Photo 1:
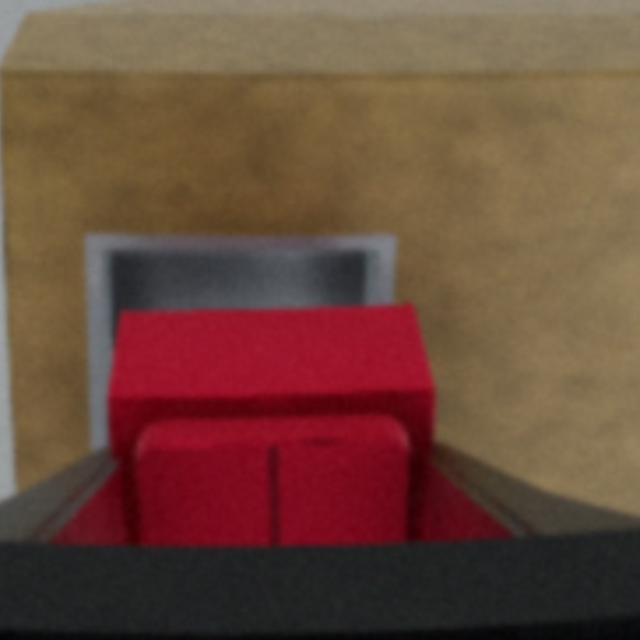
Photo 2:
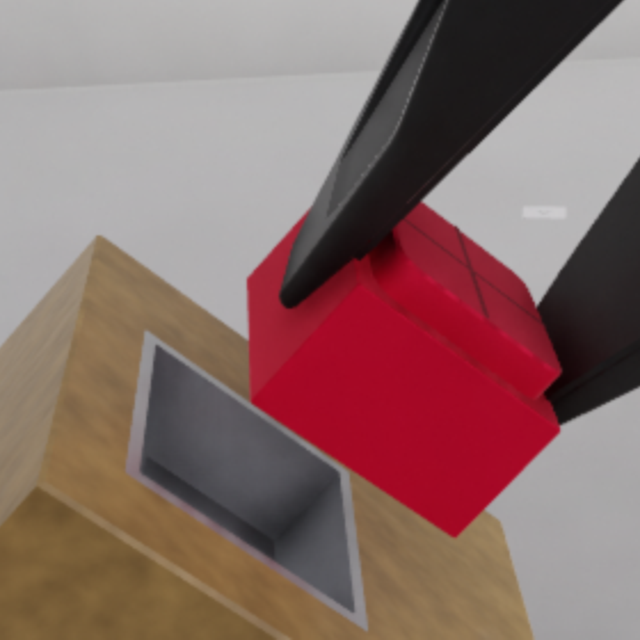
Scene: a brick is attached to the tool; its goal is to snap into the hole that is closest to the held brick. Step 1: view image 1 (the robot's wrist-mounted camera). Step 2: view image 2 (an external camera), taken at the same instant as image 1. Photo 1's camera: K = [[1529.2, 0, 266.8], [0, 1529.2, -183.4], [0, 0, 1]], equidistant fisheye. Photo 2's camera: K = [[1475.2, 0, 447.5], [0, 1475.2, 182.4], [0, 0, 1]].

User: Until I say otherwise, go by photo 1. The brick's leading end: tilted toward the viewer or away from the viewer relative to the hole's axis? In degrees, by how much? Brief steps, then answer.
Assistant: If it were straight, the brick would be seen about 30° from end-on
It's seen about 31° from end-on
Its tail end leans 31 - 30 = 1° away from the viewer, so its leading end points toward the viewer
Final answer: 1° toward
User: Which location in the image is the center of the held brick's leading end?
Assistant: (269, 432)
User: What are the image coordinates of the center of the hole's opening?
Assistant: (239, 372)
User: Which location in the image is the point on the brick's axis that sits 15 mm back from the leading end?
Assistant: (273, 505)
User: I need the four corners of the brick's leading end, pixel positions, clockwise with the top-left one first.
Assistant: (119, 310), (413, 302), (408, 540), (135, 547)
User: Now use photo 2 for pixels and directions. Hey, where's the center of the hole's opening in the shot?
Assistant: (250, 472)
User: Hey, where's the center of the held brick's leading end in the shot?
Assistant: (345, 403)
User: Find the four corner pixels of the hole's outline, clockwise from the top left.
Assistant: (155, 343), (339, 471), (355, 614), (139, 472)
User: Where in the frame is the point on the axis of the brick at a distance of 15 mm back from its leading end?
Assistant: (423, 320)
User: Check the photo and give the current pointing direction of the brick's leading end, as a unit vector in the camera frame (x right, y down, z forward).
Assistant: [-0.66, 0.72, 0.21]
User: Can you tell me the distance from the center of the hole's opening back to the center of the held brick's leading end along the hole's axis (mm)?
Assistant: 15.1
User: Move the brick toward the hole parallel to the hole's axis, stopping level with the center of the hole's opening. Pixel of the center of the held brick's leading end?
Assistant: (269, 484)
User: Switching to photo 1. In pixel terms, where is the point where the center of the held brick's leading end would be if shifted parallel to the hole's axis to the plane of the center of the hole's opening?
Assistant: (265, 371)
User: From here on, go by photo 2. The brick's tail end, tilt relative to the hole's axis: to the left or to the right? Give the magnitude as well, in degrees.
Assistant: 0°
